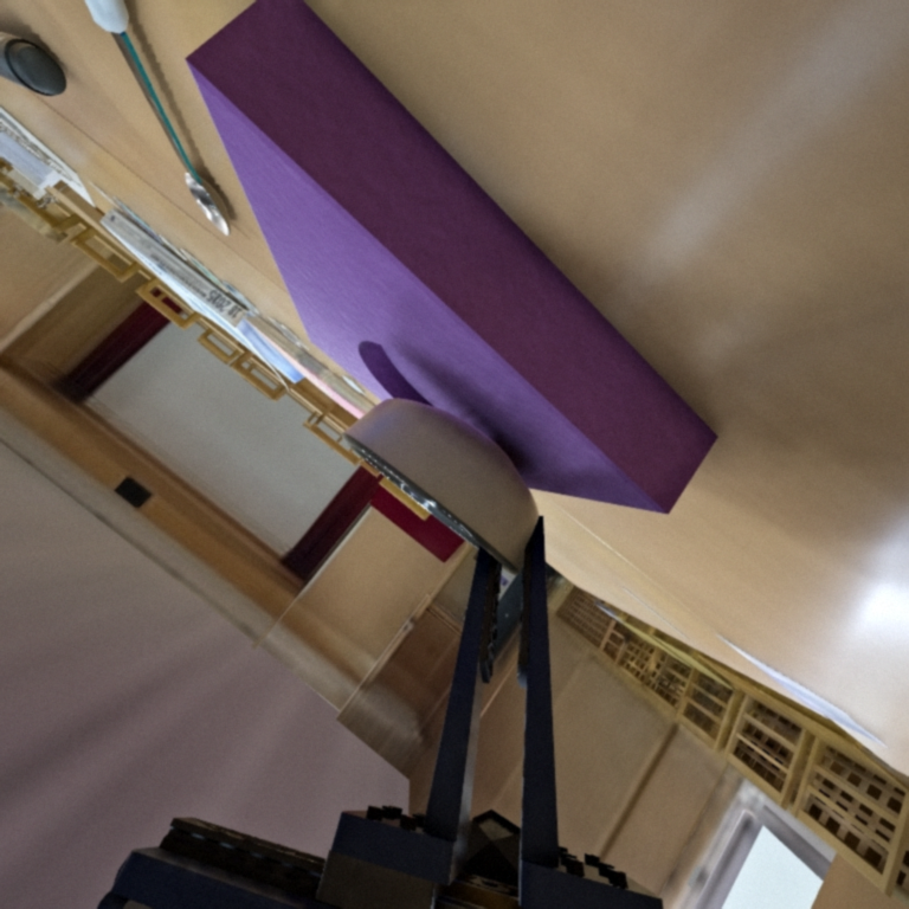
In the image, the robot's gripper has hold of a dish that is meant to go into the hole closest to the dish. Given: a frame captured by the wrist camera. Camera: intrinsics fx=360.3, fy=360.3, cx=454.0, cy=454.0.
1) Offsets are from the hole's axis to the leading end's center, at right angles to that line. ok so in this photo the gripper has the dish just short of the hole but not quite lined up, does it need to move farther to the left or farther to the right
farther to the left
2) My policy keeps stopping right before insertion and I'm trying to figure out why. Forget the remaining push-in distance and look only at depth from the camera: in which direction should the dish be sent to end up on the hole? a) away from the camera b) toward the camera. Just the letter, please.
a
